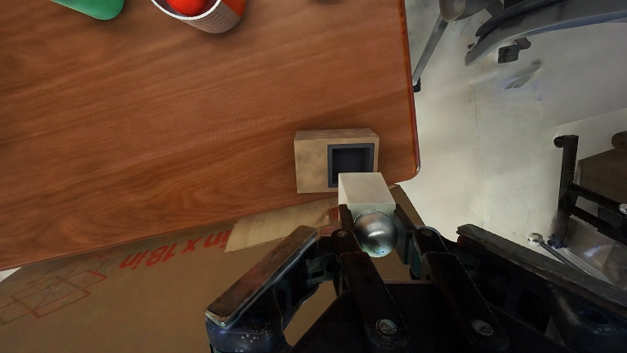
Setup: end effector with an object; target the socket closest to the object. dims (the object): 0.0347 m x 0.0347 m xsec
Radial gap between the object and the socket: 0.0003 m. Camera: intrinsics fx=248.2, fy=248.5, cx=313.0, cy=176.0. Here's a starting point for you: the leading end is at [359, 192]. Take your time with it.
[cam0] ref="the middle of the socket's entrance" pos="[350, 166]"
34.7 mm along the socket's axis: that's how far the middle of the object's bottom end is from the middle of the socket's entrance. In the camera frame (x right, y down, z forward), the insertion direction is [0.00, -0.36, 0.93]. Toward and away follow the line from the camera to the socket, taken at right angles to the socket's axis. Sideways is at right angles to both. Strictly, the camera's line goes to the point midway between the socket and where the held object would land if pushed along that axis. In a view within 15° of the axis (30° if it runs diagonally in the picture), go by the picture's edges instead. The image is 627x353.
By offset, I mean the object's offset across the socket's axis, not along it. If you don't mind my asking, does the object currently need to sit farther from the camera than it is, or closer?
closer
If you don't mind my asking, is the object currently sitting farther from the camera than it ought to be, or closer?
farther
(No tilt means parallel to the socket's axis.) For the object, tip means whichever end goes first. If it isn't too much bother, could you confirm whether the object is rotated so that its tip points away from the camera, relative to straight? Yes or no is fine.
Yes
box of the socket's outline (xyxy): [331, 147, 369, 183]
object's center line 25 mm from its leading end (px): [363, 204]
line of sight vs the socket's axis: 21°
